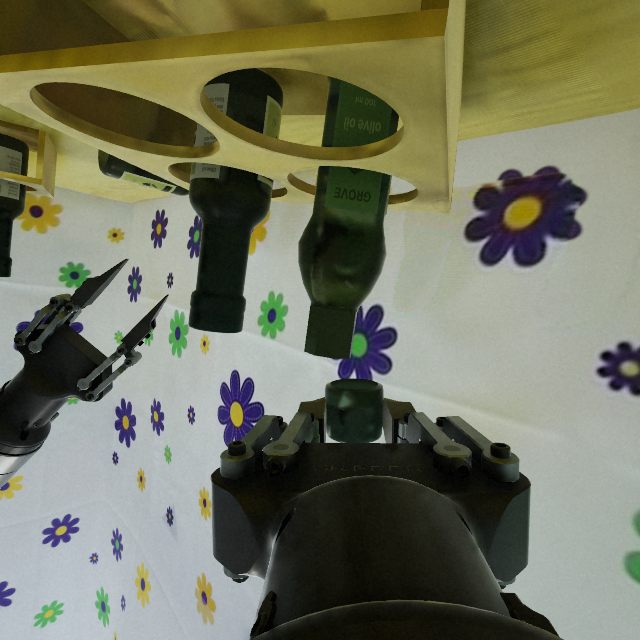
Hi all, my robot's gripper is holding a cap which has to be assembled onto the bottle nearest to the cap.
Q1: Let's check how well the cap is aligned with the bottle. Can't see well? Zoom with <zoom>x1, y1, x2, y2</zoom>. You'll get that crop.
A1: <zoom>290, 280, 480, 470</zoom>
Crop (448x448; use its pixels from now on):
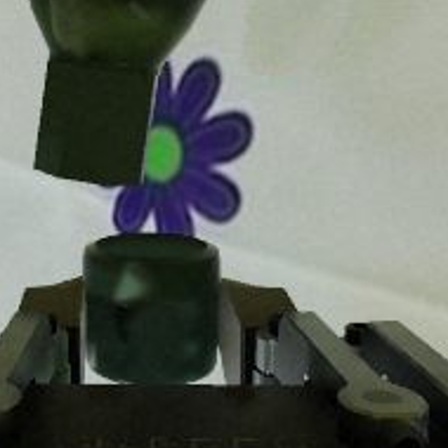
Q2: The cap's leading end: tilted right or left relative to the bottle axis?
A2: left
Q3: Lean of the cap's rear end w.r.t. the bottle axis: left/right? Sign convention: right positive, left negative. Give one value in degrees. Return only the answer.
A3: 8.1
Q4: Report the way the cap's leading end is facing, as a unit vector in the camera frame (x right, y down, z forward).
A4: [-0.01, -1.00, -0.07]
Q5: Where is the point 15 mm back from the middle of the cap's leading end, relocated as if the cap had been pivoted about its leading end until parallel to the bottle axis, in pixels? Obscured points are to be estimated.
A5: (142, 306)
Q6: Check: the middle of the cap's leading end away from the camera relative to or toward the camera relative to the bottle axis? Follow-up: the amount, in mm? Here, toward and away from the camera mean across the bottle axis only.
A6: Hard to tell from this view: somewhere between 12.0 mm toward and 2.0 mm away. I'd look again from closer, or from another side.
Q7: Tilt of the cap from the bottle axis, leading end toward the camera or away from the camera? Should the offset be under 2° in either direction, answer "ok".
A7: ok
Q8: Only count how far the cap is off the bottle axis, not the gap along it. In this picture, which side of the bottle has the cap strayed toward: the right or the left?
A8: It has strayed toward the right.
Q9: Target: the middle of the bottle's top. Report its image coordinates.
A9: (89, 174)
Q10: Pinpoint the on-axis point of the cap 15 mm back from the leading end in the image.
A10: (151, 307)
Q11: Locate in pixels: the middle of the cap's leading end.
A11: (151, 243)
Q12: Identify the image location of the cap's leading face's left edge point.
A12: (83, 243)
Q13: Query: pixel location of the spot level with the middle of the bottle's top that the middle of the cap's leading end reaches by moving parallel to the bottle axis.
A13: (159, 184)
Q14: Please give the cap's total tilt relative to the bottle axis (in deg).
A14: 8.1
